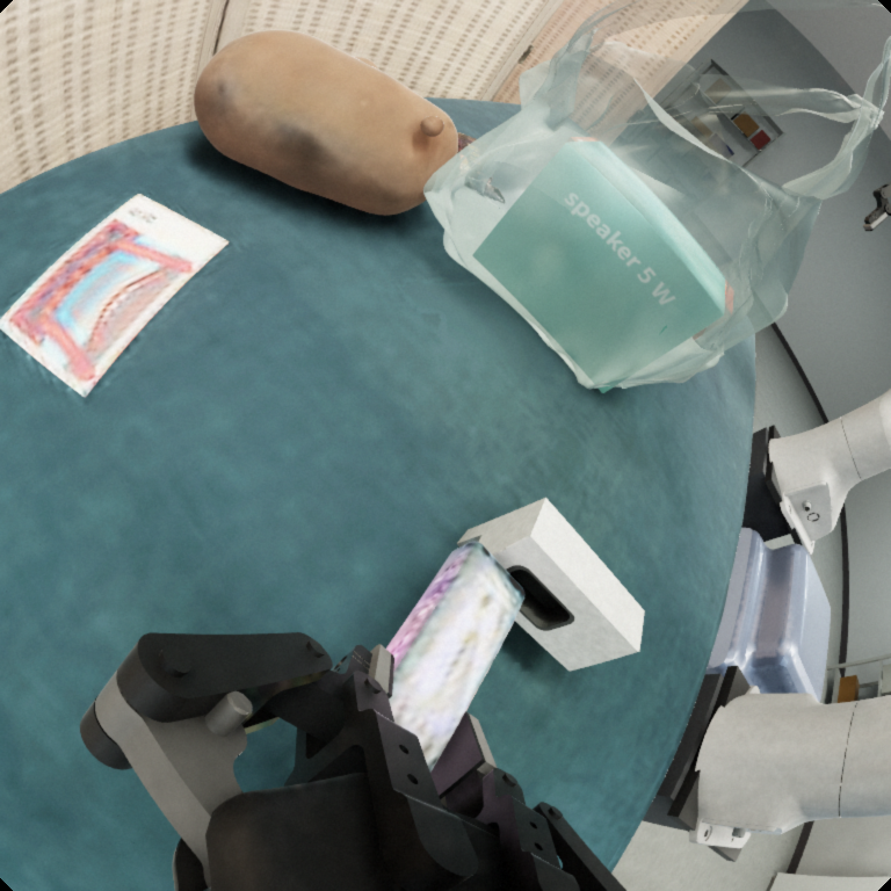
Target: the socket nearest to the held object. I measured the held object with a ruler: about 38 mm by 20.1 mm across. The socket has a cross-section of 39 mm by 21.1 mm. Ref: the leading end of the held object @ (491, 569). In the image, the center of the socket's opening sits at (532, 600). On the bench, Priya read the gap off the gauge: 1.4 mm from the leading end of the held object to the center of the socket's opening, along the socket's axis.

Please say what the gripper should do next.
Tilt the held object's rear end 2° toward the camera, pivoting on its leading end. Move the held object 24.0 mm right and 10.9 mm away from the camera. Then push it straight in.

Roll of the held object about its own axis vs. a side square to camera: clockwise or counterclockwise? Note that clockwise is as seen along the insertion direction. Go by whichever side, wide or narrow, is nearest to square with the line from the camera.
clockwise

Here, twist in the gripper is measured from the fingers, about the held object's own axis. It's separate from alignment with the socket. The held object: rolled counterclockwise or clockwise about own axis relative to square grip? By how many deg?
clockwise, 7°

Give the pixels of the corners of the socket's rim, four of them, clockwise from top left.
(491, 581), (523, 566), (573, 618), (540, 629)

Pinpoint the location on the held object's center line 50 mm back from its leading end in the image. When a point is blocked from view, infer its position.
(442, 653)

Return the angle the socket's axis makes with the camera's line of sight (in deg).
50°

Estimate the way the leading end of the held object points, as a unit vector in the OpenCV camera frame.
[0.44, -0.47, 0.76]

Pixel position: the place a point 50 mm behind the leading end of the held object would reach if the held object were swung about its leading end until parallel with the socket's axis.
(447, 653)

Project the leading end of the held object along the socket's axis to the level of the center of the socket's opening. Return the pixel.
(492, 567)
